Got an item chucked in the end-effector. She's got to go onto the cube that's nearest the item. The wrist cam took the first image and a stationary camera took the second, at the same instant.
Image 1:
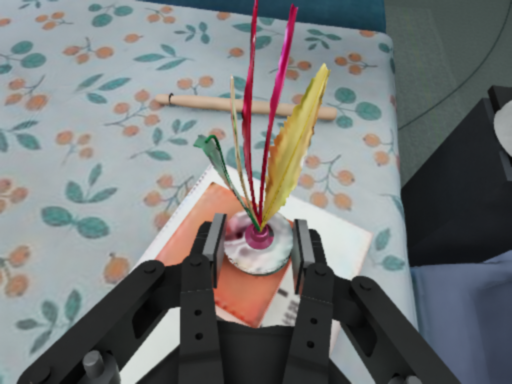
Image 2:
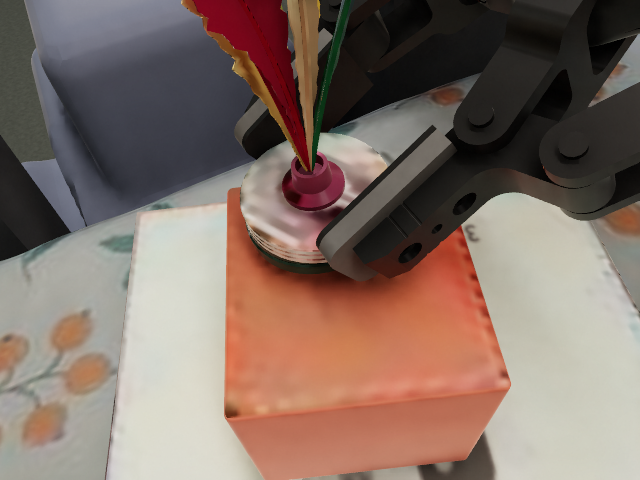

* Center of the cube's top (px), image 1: [231, 245]
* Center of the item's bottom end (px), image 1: [259, 244]
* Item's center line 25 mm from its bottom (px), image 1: [261, 225]
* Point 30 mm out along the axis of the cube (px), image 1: [228, 226]
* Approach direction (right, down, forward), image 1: [-0.02, 0.49, 0.87]
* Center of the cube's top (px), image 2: [349, 271]
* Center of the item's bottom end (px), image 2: [316, 215]
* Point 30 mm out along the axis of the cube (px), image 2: [347, 200]
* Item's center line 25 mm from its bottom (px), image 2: [303, 153]
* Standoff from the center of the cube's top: 6.3 mm
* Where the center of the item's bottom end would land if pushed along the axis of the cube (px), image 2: [318, 228]
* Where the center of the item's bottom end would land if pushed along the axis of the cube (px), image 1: [259, 248]
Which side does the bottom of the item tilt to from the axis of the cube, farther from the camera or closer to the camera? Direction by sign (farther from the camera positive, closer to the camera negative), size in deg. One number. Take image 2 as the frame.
+2
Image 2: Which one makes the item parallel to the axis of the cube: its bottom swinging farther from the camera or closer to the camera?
Closer
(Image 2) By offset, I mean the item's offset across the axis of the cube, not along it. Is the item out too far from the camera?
Yes
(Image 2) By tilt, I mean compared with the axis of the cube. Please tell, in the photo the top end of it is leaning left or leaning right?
left
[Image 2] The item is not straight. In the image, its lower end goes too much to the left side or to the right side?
right
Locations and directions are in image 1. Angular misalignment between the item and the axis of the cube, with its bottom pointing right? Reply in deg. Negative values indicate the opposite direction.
-1
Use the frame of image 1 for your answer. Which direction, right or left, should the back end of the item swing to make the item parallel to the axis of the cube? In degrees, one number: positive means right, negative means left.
-1
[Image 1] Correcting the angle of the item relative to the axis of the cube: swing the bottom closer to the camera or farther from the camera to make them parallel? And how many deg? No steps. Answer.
4° farther
